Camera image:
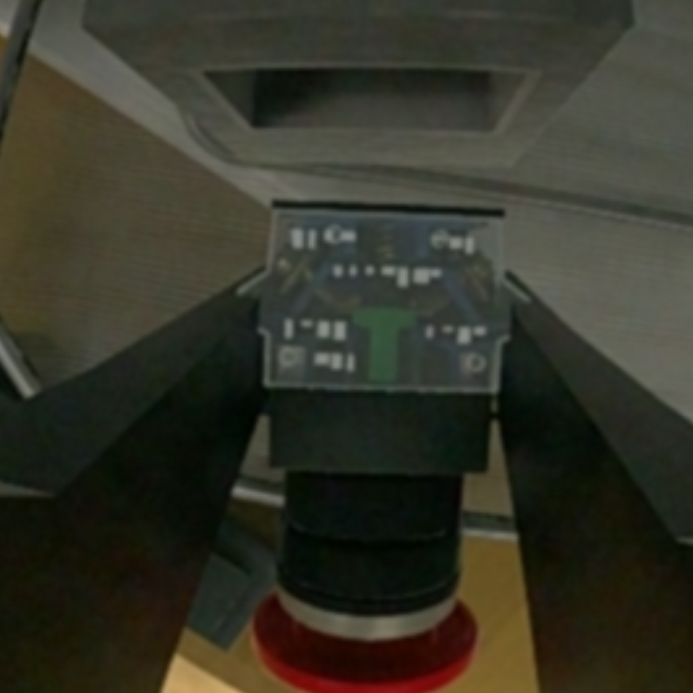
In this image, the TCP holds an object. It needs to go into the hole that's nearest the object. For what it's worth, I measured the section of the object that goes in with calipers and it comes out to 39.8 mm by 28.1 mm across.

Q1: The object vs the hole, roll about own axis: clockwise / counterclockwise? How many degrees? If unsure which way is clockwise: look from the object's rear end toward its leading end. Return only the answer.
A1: Clockwise, 5.1°
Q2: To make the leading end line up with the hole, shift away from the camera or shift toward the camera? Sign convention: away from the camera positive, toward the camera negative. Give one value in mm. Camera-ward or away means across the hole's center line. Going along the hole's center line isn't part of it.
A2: -3.2
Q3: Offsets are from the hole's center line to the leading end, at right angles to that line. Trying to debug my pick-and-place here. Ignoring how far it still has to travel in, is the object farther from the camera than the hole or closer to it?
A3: Farther
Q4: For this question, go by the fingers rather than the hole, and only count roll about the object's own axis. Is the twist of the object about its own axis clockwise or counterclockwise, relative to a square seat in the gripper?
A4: Clockwise
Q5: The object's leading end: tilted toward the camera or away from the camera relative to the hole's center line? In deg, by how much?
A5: Away, 0.2°
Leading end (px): [382, 216]
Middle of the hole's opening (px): [367, 103]
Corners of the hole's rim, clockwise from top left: [199, 70], [527, 72], [492, 132], [253, 129]
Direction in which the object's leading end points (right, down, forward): [0.04, -1.00, 0.03]
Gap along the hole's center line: 17.3 mm
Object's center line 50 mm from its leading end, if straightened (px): [371, 527]
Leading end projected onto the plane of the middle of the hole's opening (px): [385, 109]
